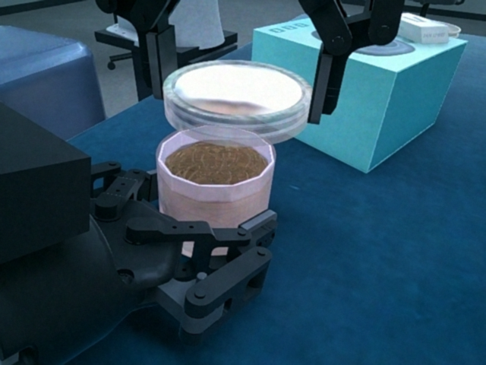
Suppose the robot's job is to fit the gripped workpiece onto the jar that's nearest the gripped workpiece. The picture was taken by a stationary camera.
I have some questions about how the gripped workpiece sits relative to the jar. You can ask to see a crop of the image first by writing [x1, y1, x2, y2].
[100, 10, 380, 290]
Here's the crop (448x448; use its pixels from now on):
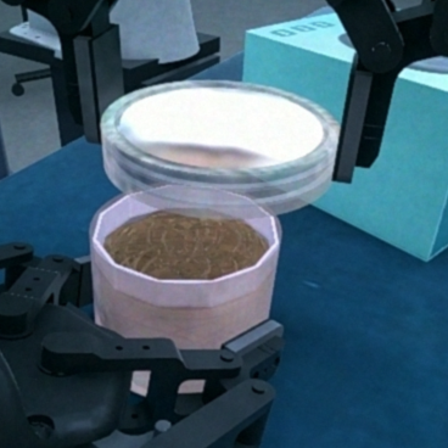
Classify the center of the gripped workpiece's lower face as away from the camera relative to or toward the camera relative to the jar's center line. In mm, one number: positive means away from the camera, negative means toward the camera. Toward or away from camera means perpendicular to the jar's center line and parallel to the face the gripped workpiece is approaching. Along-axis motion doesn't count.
-7.0
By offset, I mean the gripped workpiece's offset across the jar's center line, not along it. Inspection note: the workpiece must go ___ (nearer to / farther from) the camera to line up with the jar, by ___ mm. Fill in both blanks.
Farther from, 7.0 mm
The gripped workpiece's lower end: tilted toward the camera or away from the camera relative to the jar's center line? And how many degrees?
away, 1°
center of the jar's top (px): (189, 228)
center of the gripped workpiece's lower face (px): (220, 159)
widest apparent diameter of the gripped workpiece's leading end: 230 px
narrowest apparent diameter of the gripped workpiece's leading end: 104 px
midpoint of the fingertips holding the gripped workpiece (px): (220, 163)
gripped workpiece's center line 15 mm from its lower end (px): (222, 119)
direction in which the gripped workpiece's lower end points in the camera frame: [-0.05, 0.79, 0.61]
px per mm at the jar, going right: 2.4
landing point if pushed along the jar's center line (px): (217, 238)
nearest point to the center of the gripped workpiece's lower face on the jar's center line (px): (189, 150)
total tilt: 1°
